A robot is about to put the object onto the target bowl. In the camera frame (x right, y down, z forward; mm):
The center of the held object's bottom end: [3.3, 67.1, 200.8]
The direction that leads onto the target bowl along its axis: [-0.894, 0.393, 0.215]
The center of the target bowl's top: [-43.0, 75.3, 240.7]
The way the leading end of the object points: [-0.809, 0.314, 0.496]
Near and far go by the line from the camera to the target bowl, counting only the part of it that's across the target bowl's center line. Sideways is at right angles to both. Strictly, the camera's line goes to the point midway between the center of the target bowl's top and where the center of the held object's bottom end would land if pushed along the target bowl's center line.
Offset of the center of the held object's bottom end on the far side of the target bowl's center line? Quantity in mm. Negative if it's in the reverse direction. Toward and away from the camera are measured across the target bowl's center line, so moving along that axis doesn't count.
-25

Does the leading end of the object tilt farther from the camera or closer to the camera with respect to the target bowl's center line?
Farther

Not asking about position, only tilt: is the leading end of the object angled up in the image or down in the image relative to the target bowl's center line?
Up

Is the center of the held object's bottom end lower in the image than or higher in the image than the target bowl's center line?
Lower
